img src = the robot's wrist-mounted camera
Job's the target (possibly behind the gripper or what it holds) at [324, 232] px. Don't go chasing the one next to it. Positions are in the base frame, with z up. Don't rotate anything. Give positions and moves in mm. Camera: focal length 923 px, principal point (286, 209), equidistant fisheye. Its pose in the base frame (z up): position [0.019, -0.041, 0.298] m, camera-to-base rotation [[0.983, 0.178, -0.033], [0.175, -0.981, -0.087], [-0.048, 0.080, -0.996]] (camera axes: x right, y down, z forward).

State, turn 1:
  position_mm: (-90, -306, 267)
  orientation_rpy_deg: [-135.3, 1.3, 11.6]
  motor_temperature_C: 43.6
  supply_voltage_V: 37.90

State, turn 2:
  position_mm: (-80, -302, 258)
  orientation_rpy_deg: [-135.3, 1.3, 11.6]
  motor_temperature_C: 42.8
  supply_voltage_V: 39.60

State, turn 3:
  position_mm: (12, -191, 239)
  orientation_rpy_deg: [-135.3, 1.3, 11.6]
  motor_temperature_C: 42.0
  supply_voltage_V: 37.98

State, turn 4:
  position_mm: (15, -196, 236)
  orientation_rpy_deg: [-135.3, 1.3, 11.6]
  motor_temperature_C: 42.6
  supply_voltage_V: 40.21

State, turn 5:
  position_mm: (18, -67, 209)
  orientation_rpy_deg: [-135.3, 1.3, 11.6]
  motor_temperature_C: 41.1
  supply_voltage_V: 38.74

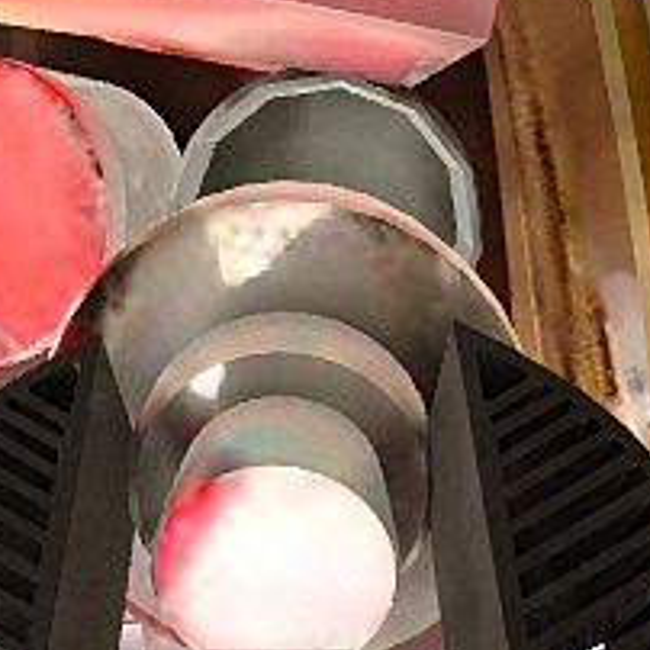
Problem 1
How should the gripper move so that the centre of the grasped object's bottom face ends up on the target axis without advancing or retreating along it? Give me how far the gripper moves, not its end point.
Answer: (1, 21, 0)

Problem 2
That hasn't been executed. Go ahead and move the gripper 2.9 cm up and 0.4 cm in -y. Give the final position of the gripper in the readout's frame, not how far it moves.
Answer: (18, -71, 238)

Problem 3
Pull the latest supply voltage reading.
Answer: 38.74 V

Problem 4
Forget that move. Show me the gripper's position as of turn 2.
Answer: (-80, -302, 258)
